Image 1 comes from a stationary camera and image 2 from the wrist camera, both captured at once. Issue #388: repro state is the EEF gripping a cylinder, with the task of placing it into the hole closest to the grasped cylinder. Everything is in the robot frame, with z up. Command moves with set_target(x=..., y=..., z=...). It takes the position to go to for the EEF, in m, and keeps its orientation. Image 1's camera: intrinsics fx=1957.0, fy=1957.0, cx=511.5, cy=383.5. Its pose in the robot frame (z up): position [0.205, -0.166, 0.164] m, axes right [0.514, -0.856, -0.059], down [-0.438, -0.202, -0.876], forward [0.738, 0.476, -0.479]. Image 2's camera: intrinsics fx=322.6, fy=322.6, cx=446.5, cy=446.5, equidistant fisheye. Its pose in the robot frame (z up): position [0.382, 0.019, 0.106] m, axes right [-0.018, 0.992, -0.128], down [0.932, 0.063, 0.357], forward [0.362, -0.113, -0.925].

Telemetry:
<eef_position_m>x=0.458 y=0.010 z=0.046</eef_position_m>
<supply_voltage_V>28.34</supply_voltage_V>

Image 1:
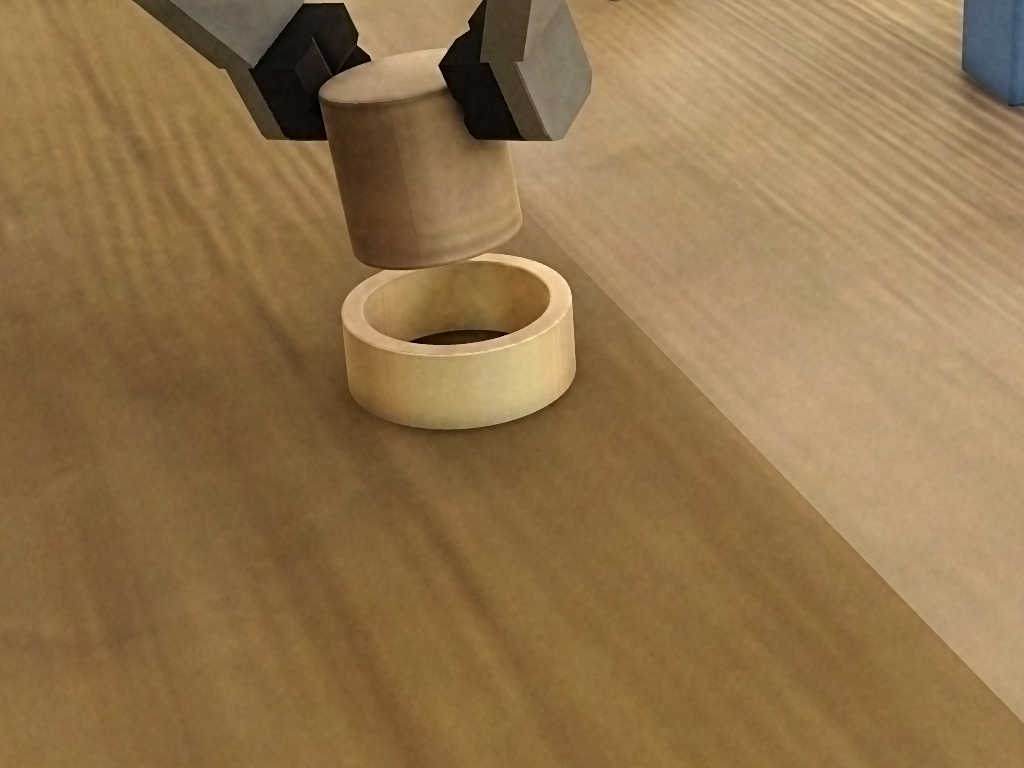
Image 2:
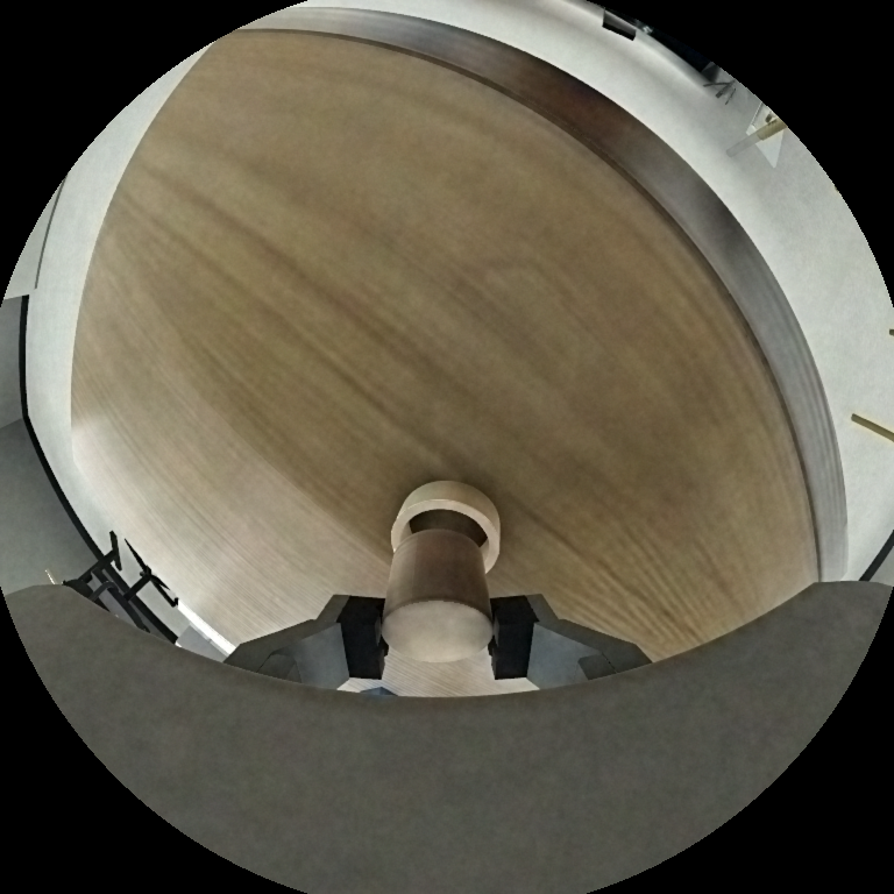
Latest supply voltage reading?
28.34 V

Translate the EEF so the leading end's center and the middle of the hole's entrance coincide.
set_target(x=0.462, y=0.010, z=0.032)
